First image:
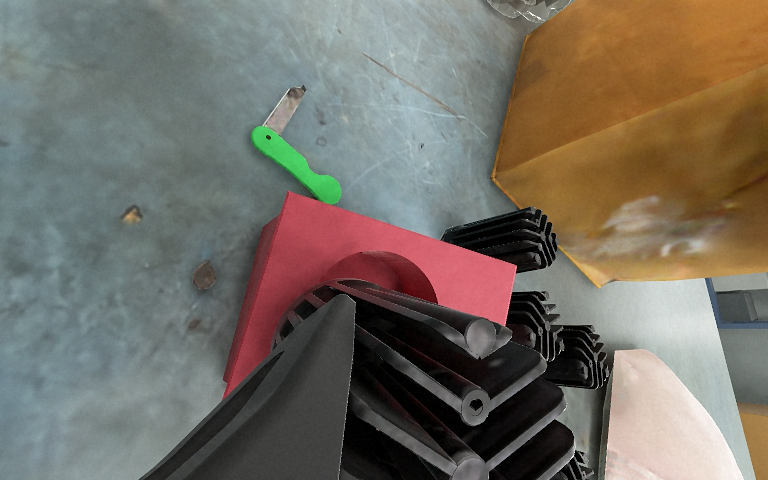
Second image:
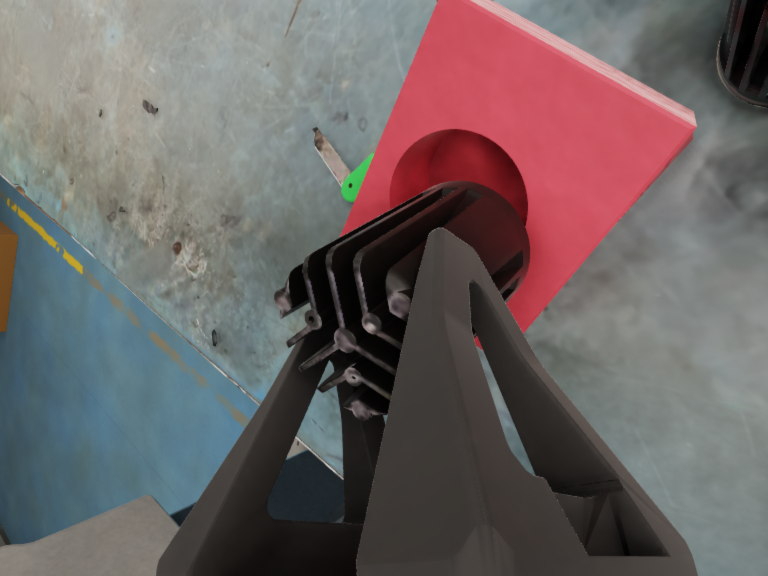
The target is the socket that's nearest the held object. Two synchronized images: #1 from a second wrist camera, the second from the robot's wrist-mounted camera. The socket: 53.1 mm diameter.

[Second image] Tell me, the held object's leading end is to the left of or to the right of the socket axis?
right
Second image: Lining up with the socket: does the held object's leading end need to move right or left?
left
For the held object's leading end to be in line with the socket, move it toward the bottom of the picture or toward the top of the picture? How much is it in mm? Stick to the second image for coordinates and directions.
up, 14.2 mm
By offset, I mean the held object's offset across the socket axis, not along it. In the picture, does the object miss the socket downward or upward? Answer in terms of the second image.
It misses downward in the picture.
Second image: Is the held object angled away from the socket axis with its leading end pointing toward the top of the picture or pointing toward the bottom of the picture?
down
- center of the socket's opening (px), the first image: [376, 320]
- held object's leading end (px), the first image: [344, 348]
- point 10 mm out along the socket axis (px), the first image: [384, 325]
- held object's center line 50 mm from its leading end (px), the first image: [399, 406]
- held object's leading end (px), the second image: [461, 249]
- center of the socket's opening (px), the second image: [453, 206]
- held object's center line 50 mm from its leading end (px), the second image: [395, 301]
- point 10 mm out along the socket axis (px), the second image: [442, 213]
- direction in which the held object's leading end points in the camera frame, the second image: [0.50, -0.35, 0.79]
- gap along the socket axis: 4.2 mm
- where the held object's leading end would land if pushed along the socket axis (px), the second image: [465, 245]
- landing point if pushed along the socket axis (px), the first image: [342, 345]
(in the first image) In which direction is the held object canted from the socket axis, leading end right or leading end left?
left
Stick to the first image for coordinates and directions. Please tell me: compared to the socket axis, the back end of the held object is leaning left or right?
right
